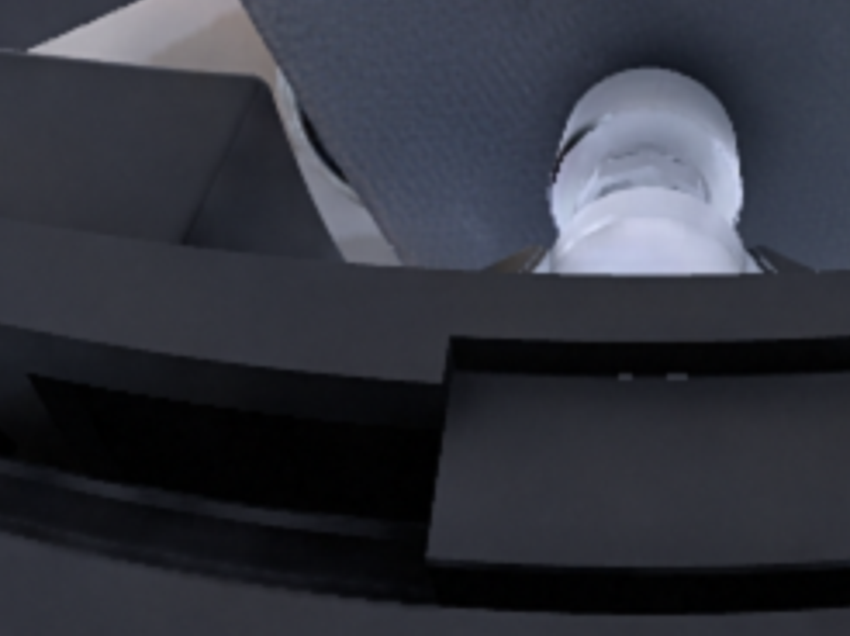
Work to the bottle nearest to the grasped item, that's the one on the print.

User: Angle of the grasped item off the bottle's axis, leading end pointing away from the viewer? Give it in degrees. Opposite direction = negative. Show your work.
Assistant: If it were straight, the grasped item would be seen about 25° from end-on
It's seen about 27° from end-on
Its tail end leans 27 - 25 = 2° away from the viewer, so its leading end points toward the viewer
=> -2

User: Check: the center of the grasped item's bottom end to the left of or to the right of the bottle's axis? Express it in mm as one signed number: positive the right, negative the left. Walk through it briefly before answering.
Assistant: Leading end at (649, 271), bottle at (642, 230)
Gap along the axis ≈ 19.6 mm
Pushed straight on, it lands at (650, 218)
Its miss has a component of 7.7 px to the right
Scale that way ≈ 6.54 px/mm
Offset = 7.7 / 6.54 = 1.2 mm
=> 1.2

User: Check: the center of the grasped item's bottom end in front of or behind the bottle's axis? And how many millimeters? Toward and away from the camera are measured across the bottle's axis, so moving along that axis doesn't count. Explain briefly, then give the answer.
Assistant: Leading end at (649, 271), bottle at (642, 230)
Gap along the axis ≈ 19.6 mm
Pushed straight on, it lands at (650, 218)
Its miss has a component of 12.1 px toward the viewer
Scale that way ≈ 5.84 px/mm
Offset = 12.1 / 5.84 = 2.1 mm
=> In front, 2.1 mm
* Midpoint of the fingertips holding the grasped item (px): (639, 271)
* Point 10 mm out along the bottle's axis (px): (641, 256)
